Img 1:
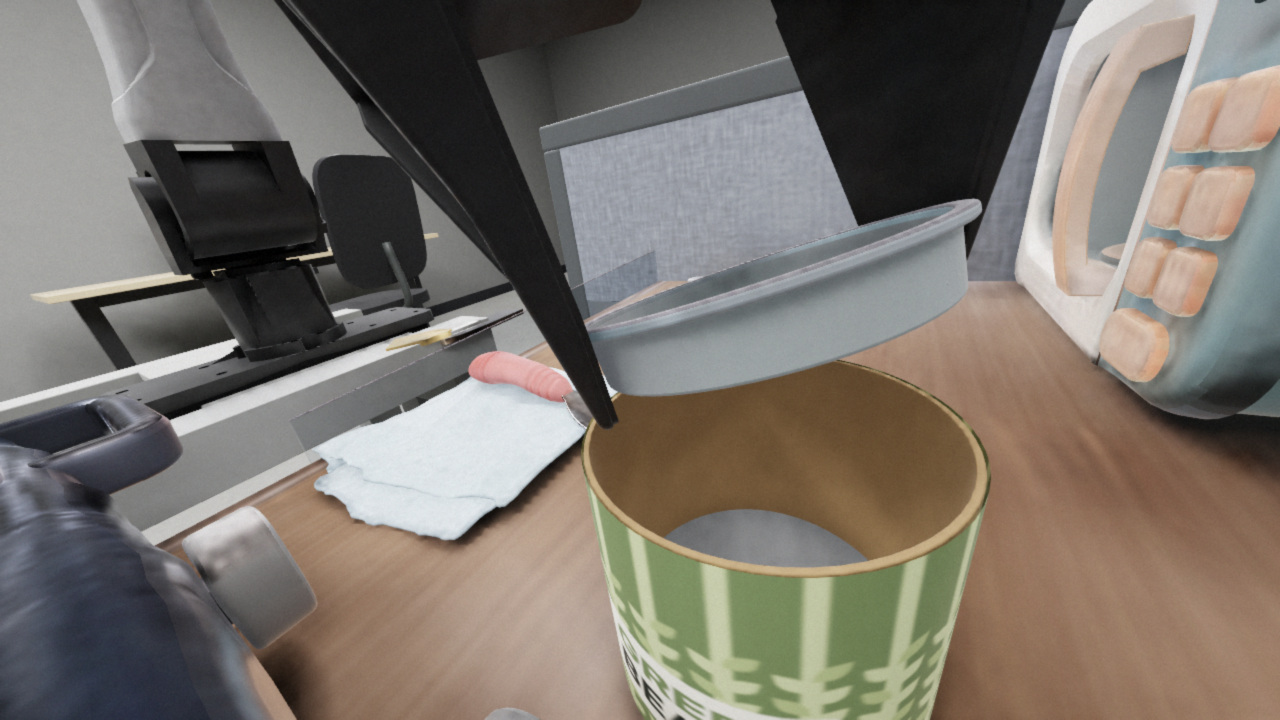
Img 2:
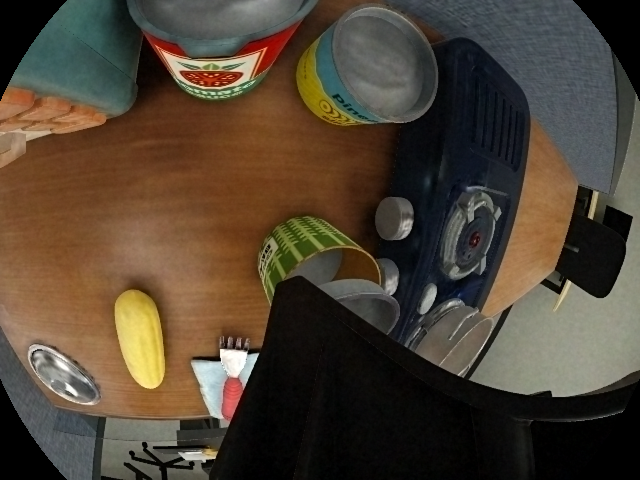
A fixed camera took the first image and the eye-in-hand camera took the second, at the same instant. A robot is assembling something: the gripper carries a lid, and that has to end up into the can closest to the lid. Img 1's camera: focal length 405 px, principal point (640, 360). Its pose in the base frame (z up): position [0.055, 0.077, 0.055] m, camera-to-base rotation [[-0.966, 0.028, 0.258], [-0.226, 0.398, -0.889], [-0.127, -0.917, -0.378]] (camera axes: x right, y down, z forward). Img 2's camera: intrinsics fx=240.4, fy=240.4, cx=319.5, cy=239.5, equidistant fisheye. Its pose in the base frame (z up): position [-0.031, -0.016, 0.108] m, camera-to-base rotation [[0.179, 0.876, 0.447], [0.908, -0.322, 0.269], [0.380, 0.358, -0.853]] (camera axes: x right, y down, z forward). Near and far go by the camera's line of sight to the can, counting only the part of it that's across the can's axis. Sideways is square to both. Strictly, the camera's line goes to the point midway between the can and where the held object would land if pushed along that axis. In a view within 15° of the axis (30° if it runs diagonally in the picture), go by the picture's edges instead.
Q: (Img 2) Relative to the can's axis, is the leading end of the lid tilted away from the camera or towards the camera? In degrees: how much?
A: towards, 11 degrees

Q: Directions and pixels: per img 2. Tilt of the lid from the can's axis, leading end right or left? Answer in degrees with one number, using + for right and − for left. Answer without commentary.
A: 11

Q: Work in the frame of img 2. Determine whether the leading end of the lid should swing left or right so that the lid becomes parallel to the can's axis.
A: left
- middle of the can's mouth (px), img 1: (758, 420)
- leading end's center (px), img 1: (761, 329)
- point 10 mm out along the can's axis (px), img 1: (757, 369)
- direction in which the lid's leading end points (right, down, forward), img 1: [0.33, 0.93, 0.18]
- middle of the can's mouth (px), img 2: (332, 300)
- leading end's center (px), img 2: (329, 321)
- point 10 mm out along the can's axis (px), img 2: (340, 311)
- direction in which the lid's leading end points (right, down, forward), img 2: [-0.29, -0.60, 0.75]
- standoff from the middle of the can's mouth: 14 mm
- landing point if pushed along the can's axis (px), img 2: (318, 304)
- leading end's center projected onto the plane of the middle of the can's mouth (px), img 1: (762, 399)
